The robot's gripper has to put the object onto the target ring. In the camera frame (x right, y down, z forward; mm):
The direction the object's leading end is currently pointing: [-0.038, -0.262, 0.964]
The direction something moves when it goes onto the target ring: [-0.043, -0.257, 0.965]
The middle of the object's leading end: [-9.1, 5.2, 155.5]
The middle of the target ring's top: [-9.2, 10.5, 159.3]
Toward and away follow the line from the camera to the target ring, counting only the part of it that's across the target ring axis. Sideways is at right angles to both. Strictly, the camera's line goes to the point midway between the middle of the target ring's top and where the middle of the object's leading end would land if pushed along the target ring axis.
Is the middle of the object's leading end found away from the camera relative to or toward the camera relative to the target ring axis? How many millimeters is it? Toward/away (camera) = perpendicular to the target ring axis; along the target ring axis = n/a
toward, 6.0 mm
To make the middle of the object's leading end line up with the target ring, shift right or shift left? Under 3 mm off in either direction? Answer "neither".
neither
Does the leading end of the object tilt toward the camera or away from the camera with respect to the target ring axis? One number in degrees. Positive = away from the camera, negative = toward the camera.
0
